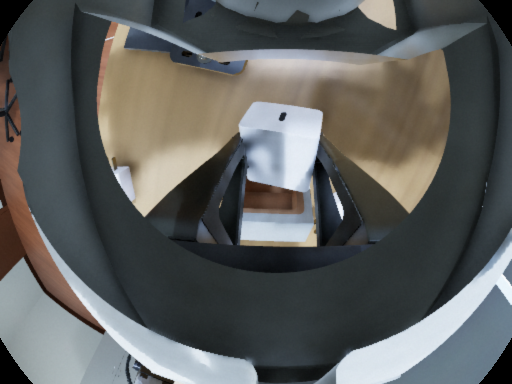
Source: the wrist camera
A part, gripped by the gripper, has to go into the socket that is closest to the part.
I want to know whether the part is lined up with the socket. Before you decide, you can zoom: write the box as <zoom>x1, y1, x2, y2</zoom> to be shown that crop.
<zoom>190, 70, 360, 240</zoom>
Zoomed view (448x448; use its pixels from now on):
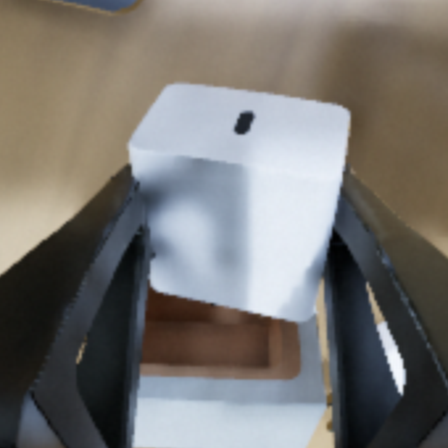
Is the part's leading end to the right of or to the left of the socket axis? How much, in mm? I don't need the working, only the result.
9.6 mm right
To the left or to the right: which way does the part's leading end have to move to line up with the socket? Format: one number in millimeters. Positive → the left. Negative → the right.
9.6
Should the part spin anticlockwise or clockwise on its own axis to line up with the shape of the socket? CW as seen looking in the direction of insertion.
Anticlockwise
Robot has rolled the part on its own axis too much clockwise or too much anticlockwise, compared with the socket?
clockwise
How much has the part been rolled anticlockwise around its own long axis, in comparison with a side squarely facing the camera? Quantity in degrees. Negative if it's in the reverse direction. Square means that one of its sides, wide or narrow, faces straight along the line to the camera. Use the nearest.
-12
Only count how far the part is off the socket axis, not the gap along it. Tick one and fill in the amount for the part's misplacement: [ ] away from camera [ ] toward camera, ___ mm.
Away from camera, 3.5 mm
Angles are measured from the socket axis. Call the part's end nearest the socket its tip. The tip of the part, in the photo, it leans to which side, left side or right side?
right
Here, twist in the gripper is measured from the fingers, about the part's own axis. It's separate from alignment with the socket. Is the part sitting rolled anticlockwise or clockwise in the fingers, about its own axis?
Clockwise
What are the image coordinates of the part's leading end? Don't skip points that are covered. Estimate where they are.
(238, 306)
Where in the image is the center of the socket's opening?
(202, 320)
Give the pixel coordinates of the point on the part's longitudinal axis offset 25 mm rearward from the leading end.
(241, 242)
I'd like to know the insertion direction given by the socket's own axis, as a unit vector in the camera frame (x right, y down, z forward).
[0.02, 0.58, 0.82]
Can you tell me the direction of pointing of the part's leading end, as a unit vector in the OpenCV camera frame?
[0.07, 0.58, 0.81]
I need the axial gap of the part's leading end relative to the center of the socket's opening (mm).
3.3
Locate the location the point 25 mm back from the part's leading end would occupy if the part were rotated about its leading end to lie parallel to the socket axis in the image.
(247, 242)
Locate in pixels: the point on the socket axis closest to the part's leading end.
(202, 313)
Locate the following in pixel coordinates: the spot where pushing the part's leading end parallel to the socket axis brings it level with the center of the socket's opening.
(238, 313)
